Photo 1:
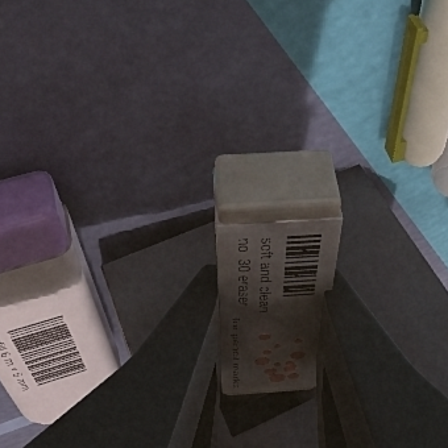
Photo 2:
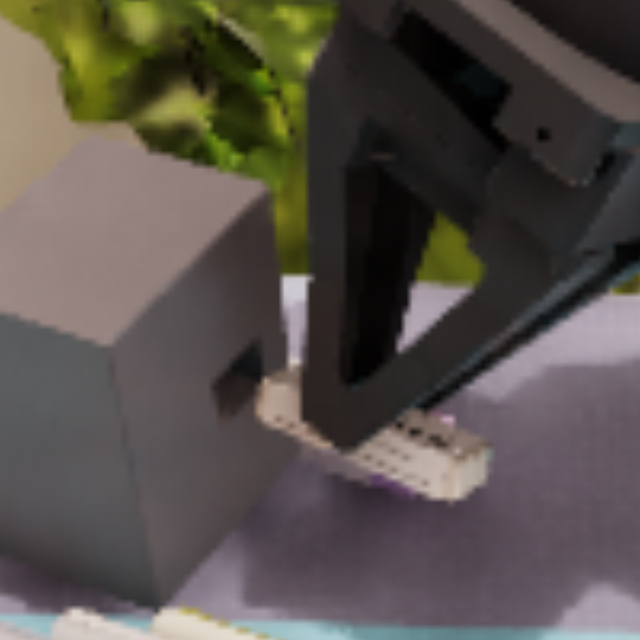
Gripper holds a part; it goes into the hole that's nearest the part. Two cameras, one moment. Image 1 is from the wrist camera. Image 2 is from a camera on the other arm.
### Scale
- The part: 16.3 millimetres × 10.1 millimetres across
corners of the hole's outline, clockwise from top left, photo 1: (203, 369), (295, 327), (328, 390), (232, 438)
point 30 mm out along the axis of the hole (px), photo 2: (354, 420)
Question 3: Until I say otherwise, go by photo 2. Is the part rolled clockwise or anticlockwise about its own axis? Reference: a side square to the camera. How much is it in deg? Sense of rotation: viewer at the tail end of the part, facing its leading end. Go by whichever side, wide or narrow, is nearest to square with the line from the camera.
Hard to tell from this view: somewhere between 6° anticlockwise and 47° anticlockwise. I'd look again from closer, or from another side.
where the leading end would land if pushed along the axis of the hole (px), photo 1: (266, 388)
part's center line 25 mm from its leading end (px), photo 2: (372, 429)
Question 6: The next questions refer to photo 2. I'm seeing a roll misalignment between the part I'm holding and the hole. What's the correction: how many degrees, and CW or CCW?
20° CCW
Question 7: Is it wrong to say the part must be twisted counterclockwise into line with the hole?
No
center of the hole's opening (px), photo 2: (239, 383)
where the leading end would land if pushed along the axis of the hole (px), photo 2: (239, 376)
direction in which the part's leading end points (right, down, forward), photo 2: [-0.86, -0.42, 0.29]
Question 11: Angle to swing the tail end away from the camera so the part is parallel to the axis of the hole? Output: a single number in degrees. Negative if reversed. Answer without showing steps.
-1
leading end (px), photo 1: (267, 367)
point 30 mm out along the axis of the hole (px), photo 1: (267, 307)
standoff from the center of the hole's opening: 9.9 mm
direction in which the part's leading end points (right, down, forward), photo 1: [-0.01, 0.76, 0.65]
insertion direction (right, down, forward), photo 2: [-0.88, -0.34, 0.32]
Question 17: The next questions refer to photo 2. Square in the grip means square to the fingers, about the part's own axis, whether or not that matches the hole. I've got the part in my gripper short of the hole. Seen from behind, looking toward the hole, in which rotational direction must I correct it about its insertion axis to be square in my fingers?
Clockwise
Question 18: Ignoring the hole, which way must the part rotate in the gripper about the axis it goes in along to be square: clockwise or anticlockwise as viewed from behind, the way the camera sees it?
clockwise
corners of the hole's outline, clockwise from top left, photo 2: (258, 335), (264, 382), (219, 431), (212, 383)
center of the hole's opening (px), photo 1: (265, 379)
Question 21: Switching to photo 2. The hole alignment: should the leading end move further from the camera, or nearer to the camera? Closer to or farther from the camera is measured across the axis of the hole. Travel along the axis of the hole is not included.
further
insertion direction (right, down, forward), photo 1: [0.00, 0.69, 0.72]
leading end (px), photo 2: (277, 388)
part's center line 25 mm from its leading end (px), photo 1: (271, 288)
